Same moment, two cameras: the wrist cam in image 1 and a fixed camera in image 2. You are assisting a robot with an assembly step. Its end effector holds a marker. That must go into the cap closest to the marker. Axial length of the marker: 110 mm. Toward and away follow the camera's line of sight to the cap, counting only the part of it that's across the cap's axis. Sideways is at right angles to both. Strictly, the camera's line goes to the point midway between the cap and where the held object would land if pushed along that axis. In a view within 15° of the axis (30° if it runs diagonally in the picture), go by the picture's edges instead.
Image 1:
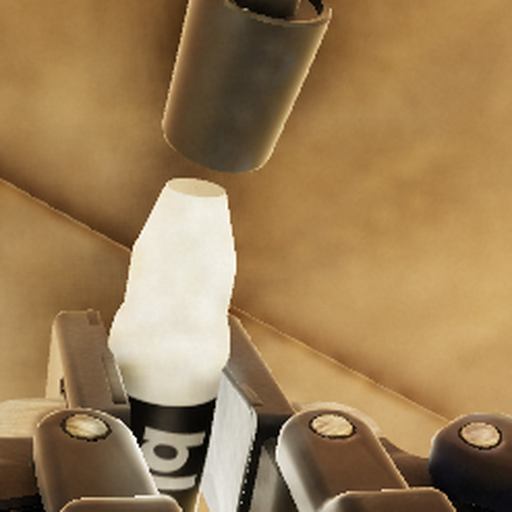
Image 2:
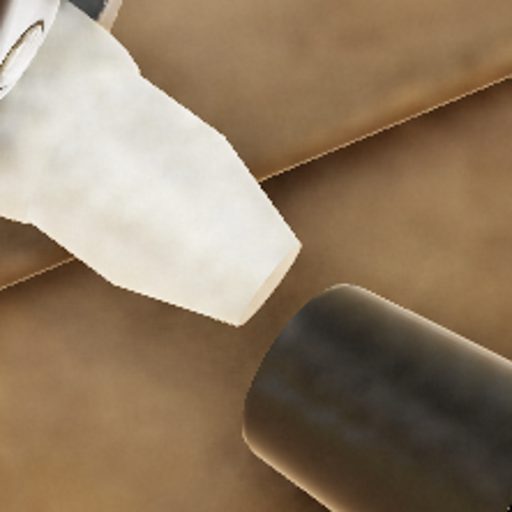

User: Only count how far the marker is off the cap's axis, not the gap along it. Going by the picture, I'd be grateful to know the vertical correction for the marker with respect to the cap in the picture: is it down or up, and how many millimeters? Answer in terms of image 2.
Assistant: Down, 4.2 mm
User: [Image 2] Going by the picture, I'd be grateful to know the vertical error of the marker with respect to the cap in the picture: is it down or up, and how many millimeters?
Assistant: Up, 4.2 mm
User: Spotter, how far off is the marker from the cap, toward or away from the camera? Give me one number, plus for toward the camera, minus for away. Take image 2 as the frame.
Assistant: +2.9 mm
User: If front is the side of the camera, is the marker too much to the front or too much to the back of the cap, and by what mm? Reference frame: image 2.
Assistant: Too much to the front, 2.9 mm.
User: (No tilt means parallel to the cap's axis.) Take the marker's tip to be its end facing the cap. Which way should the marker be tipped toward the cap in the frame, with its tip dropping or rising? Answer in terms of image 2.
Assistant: rising
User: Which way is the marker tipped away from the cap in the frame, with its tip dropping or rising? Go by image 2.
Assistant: dropping
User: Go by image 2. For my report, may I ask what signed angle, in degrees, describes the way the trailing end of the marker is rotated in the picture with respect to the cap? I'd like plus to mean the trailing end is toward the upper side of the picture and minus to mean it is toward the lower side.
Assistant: +5.2°
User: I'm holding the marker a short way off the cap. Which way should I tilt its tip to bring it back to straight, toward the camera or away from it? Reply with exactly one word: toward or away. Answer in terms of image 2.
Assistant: toward
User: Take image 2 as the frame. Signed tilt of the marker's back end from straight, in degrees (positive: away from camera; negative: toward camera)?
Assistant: -16.8°
